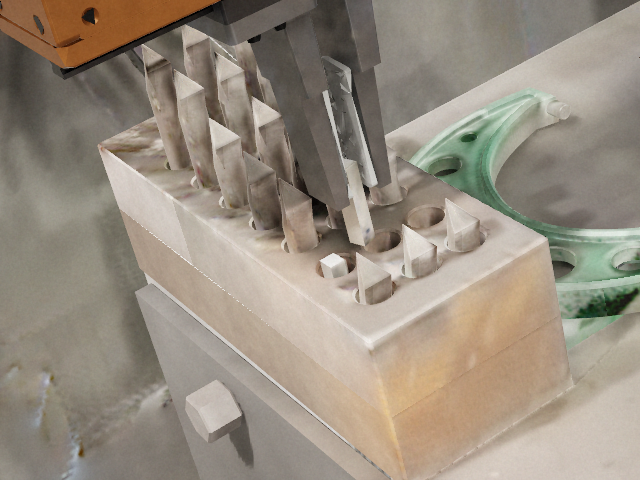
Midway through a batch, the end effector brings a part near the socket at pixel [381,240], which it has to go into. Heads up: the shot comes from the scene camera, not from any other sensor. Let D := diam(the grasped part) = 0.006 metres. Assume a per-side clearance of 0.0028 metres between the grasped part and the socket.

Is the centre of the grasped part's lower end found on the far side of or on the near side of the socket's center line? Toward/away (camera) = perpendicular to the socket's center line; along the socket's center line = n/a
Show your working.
Leading end at (363, 239), socket at (381, 240)
Gap along the axis ≈ 3.9 mm
Pushed straight in, it lands at (366, 249)
Its miss has a component of 5.6 px to the near side
Scale that way ≈ 1.75 px/mm
Offset = 5.6 / 1.75 = 3.2 mm
Answer: near side
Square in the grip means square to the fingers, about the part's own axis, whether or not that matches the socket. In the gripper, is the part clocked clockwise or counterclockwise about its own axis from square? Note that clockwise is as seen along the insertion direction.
counterclockwise
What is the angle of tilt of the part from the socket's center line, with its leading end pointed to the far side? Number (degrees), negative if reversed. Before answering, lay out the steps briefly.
If it were straight, the part would be seen about 58° from end-on
It's seen about 60° from end-on
Its tail end leans 60 - 58 = 2° to the far side, so its leading end points to the near side
Answer: -2
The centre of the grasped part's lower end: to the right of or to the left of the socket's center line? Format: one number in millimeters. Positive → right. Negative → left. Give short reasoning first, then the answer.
Leading end at (363, 239), socket at (381, 240)
Gap along the axis ≈ 3.9 mm
Pushed straight in, it lands at (366, 249)
Its miss has a component of 17.2 px left
Scale that way ≈ 3.3 px/mm
Offset = 17.2 / 3.3 = 5.2 mm
Answer: -5.2
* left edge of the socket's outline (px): (362, 245)
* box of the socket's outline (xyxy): [362, 229, 400, 251]
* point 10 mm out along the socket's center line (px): (375, 212)
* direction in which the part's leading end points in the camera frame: [0.23, 0.84, 0.50]
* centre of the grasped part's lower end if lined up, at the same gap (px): (379, 229)
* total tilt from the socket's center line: 1°
